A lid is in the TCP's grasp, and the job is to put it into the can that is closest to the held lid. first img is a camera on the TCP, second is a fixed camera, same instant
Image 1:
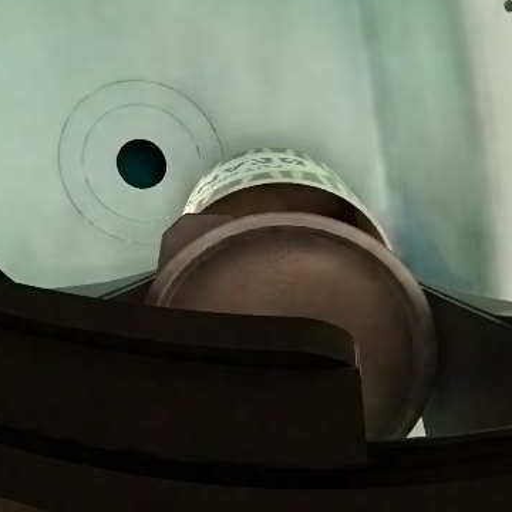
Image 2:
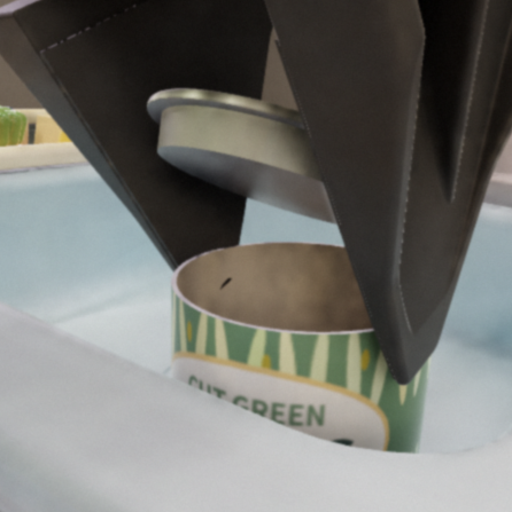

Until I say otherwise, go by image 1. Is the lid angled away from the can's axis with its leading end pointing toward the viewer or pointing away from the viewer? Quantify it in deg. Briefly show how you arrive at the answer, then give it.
If it were straight, the lid would be seen about 29° from end-on
It's seen about 5° from end-on
Its tail end leans 29 - 5 = 24° toward the viewer, so its leading end points away from the viewer
Final answer: Away, 24°
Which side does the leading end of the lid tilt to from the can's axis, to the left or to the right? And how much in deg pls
Right, 1°
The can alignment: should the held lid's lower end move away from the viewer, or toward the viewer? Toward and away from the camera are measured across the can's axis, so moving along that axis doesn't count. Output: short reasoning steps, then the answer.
Image 1: leading end at (285, 351), can at (280, 290)
Image 2: leading end at (289, 195), can at (308, 279)
Let g be the gap along the axis, d the offset away from image 1's camera, and s the offset to the right in image 1
s ≈ -1.3 mm
In image 1 it looks 14.9 mm out along the axis: 0.39 g + 0.92 d + 0.01 s = 14.9
In image 2 it looks 17.9 mm out along the axis: 0.94 g - 0.28 d - 0.19 s = 17.9
Solving: g = 21.0 mm, d = 7.3 mm
Final answer: Toward
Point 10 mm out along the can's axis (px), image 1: (283, 305)
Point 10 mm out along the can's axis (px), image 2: (311, 238)
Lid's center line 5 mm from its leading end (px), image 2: (296, 173)
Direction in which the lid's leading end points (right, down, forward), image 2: [-0.28, 0.95, -0.11]
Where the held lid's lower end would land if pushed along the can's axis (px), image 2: (284, 285)
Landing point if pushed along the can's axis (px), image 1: (279, 315)
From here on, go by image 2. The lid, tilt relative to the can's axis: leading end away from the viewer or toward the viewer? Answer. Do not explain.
Toward
